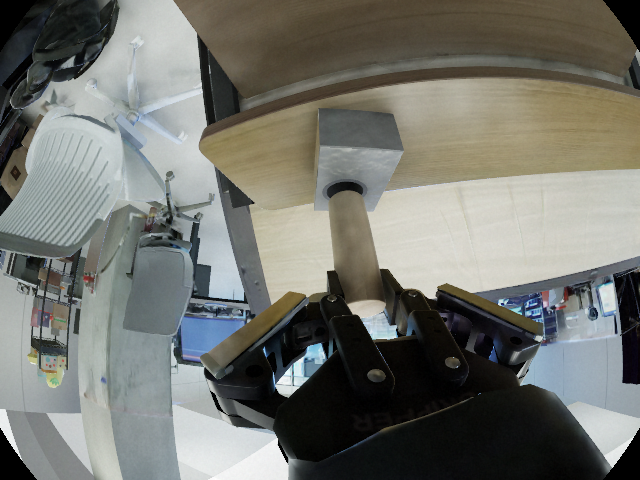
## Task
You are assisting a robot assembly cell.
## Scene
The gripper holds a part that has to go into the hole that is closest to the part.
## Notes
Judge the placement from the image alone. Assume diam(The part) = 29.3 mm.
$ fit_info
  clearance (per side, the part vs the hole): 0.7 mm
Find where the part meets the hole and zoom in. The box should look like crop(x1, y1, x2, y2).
crop(250, 90, 480, 320)
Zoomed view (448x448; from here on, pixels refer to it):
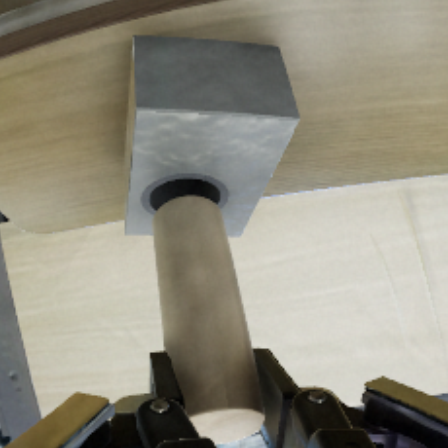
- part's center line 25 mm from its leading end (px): (195, 267)

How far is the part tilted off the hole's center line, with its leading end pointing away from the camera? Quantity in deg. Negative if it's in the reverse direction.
16

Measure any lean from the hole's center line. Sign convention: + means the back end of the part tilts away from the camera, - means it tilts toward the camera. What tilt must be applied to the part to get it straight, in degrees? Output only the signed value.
+16
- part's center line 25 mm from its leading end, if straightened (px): (191, 277)

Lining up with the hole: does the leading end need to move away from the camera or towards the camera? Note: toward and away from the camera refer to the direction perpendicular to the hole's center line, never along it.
away

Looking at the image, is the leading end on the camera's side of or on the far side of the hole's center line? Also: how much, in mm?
2.6 mm to the camera's side
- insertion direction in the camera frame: [-0.02, -0.93, 0.37]
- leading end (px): (187, 221)
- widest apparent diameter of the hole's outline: 72 px
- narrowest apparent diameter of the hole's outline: 38 px
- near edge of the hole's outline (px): (183, 178)
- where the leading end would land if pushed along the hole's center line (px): (185, 195)
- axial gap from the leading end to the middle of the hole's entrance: 12.7 mm
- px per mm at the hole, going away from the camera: 1.2
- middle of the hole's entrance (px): (184, 198)
